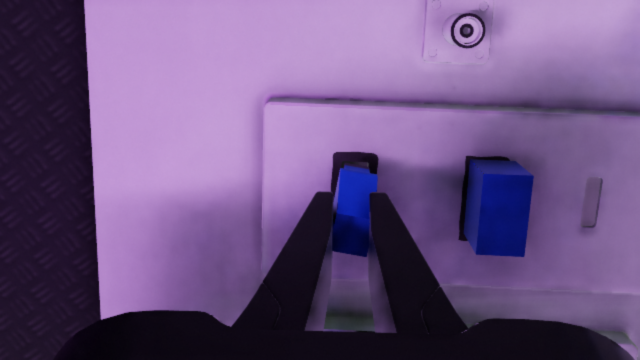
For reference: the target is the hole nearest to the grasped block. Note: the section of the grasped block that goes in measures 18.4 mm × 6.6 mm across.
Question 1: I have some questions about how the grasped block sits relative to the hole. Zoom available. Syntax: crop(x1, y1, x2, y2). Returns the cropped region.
crop(290, 120, 430, 260)
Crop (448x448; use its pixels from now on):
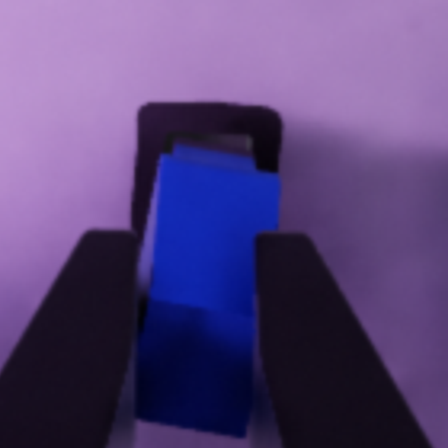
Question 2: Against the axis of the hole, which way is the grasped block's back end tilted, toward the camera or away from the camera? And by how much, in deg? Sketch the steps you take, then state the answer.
Leading end at (193, 244)
20 mm back along its center line: (196, 337)
If it were straight, that would be at (194, 317)
The difference has a component of 21.0 px away from the camera
At about 12.64 px/mm, that's 21.0 / 12.64 = 1.7 mm
Its back end leans asin(1.7 / 20) = 5° that way, so its leading end points toward the camera
Answer: 5° away
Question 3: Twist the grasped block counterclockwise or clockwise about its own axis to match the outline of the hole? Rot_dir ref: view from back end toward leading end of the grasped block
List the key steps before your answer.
Across its leading end, its midline runs from (155, 237) to (231, 251)
Matched to the hole, that would run from (154, 243) to (232, 246)
So it's rolled about 8° clockwise
Answer: Counterclockwise
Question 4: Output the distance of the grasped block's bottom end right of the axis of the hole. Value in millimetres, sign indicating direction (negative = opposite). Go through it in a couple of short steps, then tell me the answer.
Leading end at (193, 244), hole at (203, 243)
Gap along the axis ≈ 1.7 mm
Pushed straight in, it lands at (193, 239)
Its miss has a component of 9.4 px left
Scale that way ≈ 11.73 px/mm
Offset = 9.4 / 11.73 = 0.8 mm
Answer: -0.8
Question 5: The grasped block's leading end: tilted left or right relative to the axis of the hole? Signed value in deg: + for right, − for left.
0
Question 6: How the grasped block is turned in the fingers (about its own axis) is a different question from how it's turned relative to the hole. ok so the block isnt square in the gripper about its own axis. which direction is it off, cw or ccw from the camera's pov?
cw
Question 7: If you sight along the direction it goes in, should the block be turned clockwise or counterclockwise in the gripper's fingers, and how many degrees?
Counterclockwise, 10 degrees
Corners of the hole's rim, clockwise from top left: (164, 130), (253, 134), (240, 353), (154, 349)
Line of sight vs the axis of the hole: 16°
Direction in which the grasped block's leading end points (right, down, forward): [0.03, -0.33, 0.94]
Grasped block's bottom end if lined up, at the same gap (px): (203, 249)
